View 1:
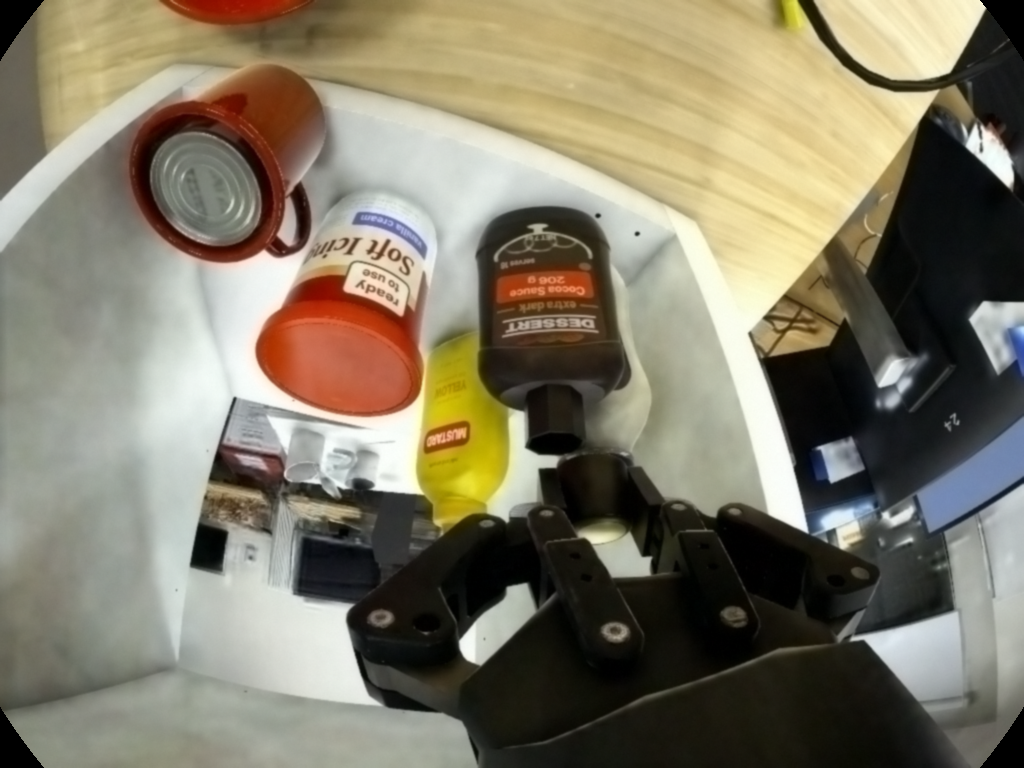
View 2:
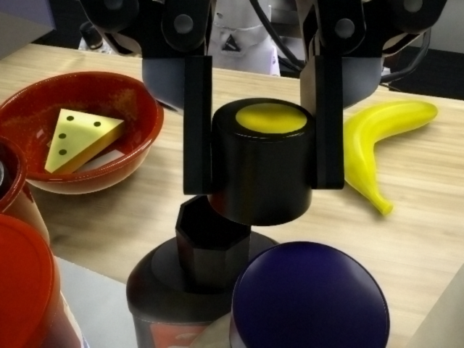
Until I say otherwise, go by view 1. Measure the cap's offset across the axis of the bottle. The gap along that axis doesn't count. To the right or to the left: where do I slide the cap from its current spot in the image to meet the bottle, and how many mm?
To the left, 14 mm
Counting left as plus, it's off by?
-14 mm
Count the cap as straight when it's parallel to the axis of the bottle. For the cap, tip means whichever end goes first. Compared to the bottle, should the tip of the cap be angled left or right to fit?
Right.
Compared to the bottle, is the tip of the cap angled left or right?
Left.
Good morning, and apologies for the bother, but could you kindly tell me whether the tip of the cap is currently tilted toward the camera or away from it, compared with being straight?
Away
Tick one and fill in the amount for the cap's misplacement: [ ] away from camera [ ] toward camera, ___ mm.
Away from camera, 4 mm
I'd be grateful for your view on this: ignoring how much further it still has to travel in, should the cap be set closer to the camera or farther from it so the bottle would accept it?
closer
